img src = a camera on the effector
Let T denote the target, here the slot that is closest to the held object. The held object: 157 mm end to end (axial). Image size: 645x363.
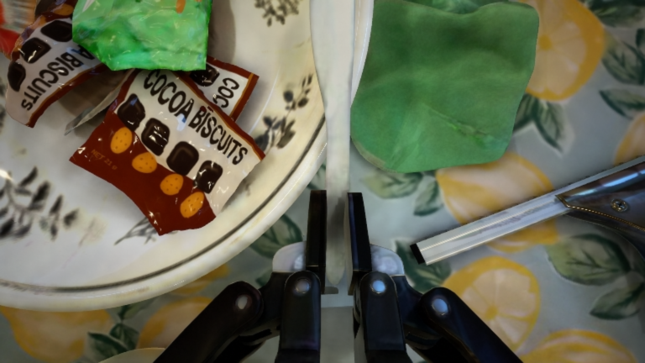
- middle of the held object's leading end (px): [335, 284]
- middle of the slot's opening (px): [323, 290]
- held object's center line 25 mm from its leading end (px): [335, 244]
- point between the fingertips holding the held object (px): [334, 205]
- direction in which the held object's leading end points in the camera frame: [0.02, 0.92, 0.38]
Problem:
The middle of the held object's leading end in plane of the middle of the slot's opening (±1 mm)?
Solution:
yes
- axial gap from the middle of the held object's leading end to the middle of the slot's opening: 0.3 mm
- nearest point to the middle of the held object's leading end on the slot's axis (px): [323, 290]
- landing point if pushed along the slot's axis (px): [335, 285]
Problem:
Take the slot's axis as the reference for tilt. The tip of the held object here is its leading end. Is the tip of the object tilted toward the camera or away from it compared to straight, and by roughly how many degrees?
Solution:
Toward the camera, 9°
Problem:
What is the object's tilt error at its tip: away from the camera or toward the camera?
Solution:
The tip is off by 9° toward the camera.
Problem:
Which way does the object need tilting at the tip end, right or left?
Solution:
Right
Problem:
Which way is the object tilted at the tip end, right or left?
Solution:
Left
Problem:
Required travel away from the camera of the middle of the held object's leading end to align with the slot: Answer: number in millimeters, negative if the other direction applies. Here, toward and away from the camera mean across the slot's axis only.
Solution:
-2.5
